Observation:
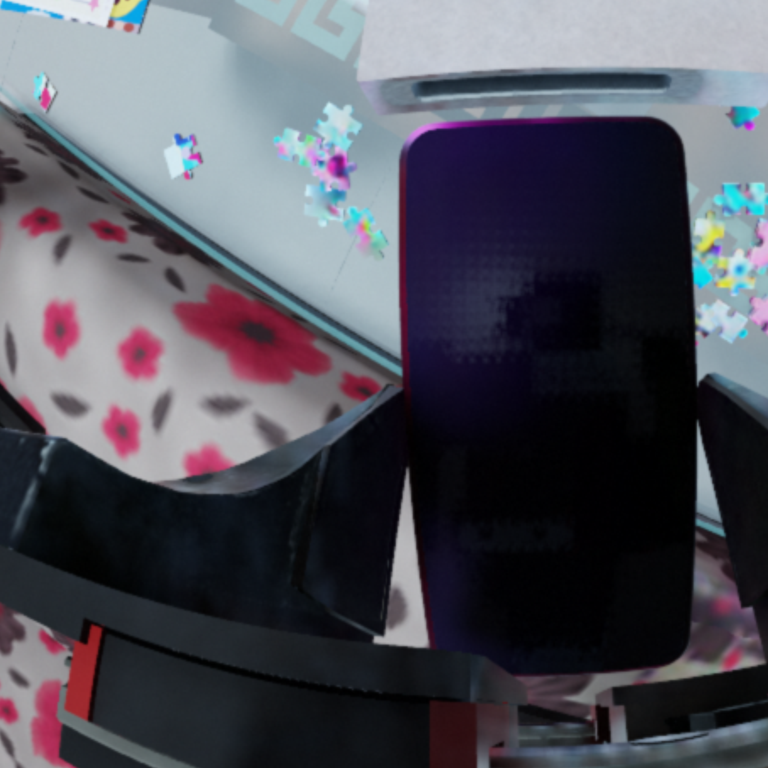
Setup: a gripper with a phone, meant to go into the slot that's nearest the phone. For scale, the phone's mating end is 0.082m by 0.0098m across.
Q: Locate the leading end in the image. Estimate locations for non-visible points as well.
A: [541, 119]
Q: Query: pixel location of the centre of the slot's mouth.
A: [541, 84]
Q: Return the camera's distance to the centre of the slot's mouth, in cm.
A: 17.9 cm
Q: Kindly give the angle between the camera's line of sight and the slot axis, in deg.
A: 59 deg
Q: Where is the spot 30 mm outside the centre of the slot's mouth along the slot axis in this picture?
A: [544, 168]
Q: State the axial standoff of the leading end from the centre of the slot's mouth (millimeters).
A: 19.7 mm
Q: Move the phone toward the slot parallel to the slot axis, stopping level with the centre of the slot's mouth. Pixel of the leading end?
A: [539, 63]
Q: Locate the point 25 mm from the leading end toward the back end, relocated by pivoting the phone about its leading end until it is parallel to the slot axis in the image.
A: [544, 200]
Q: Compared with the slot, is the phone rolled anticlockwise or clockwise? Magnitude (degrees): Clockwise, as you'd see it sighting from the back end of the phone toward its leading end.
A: 0 deg
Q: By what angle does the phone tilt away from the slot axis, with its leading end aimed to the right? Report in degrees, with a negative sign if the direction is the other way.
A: 0
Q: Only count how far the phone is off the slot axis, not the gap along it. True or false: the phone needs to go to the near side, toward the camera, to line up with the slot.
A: False
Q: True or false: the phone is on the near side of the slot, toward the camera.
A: True
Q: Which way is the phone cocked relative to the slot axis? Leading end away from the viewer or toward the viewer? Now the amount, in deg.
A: Toward, 7 deg
